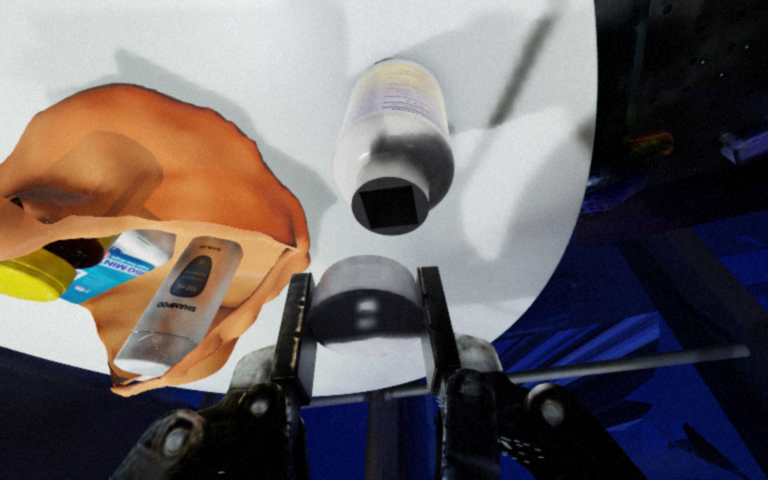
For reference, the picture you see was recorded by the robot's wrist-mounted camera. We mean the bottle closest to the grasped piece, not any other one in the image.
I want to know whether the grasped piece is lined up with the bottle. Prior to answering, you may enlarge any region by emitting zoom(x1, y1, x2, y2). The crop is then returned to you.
zoom(260, 130, 520, 390)
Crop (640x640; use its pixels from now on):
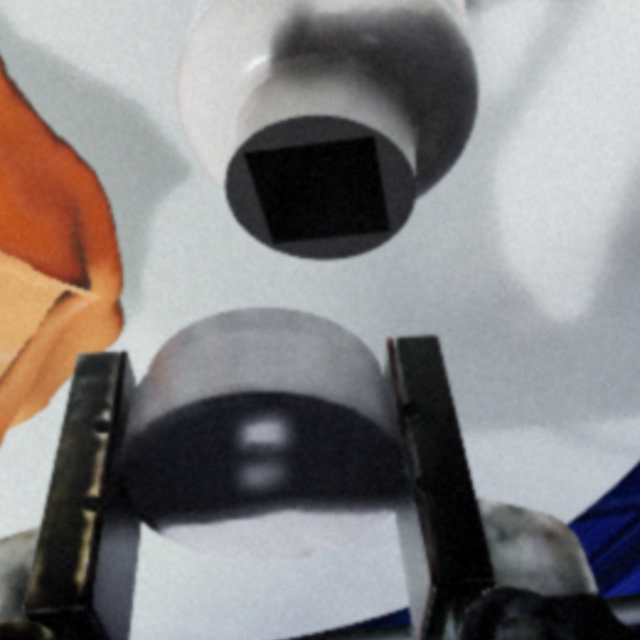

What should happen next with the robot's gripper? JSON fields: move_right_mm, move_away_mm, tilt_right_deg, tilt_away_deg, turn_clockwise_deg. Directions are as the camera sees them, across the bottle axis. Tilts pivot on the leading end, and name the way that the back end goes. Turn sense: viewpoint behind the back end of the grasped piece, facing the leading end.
{"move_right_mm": 5.7, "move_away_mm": -14.2, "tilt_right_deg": -4, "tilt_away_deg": 8, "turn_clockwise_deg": 0}
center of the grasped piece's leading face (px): (265, 394)
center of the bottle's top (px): (319, 194)
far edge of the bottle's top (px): (312, 260)
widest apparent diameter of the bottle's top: 191 px
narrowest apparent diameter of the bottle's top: 144 px
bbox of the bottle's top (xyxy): [225, 115, 416, 260]
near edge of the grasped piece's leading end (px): (270, 307)
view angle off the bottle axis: 42°
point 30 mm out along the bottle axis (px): (310, 337)
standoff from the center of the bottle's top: 30.8 mm
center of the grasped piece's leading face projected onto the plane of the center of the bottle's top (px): (281, 250)
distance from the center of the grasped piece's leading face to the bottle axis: 15.3 mm
